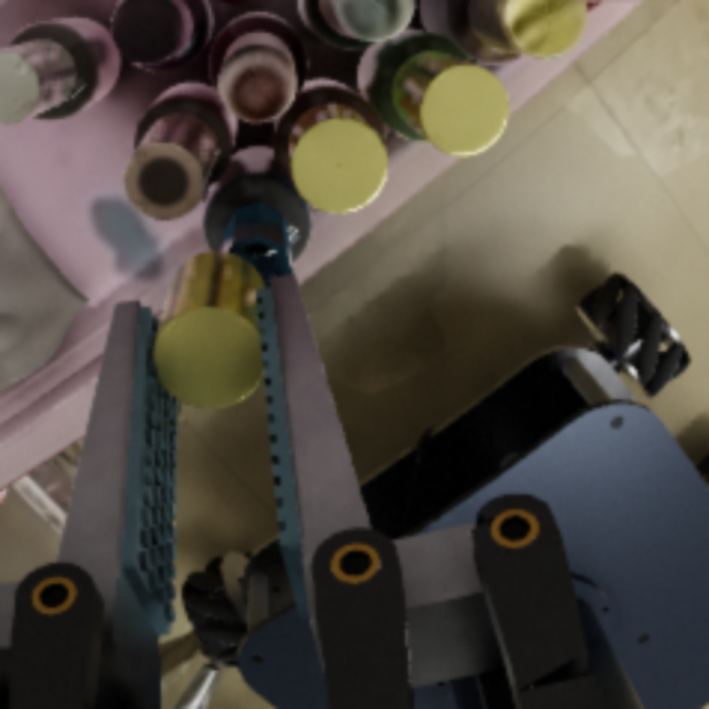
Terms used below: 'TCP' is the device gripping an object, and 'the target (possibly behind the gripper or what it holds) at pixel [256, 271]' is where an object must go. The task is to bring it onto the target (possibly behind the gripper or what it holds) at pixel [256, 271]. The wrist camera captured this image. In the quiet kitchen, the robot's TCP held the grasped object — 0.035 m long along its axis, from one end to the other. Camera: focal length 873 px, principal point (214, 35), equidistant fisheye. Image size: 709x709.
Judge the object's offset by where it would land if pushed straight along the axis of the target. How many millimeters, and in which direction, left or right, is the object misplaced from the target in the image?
8.0 mm, left

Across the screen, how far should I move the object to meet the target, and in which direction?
8.0 mm to the right

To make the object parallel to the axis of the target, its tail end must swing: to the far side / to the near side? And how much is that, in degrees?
1 deg to the far side

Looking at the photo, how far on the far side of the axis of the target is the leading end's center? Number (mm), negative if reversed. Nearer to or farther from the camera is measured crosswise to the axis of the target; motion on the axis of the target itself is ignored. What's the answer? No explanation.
4.9

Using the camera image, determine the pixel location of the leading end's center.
(217, 296)

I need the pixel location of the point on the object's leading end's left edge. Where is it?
(168, 292)

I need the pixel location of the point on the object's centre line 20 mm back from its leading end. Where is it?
(213, 329)

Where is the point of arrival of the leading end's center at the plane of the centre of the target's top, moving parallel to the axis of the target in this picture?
(218, 289)
